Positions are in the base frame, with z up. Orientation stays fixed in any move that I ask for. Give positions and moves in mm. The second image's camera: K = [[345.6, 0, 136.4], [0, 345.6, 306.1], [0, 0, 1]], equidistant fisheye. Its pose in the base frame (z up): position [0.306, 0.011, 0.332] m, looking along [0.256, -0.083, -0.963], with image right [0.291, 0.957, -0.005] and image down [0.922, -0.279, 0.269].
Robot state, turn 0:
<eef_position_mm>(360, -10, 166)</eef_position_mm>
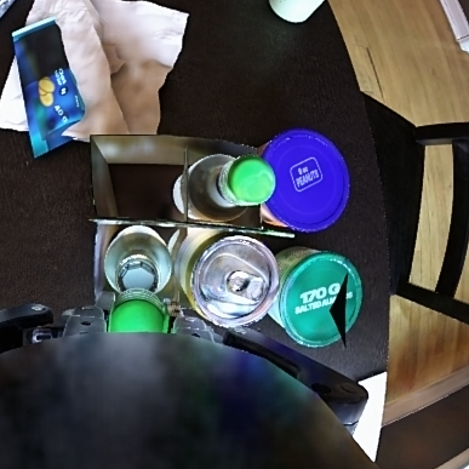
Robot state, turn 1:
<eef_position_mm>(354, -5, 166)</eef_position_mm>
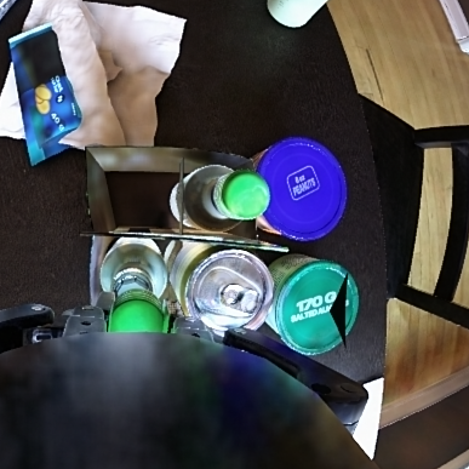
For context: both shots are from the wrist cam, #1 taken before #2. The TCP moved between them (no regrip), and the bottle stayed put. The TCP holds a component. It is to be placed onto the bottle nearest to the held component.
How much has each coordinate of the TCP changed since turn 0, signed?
(-6, 5, 0)
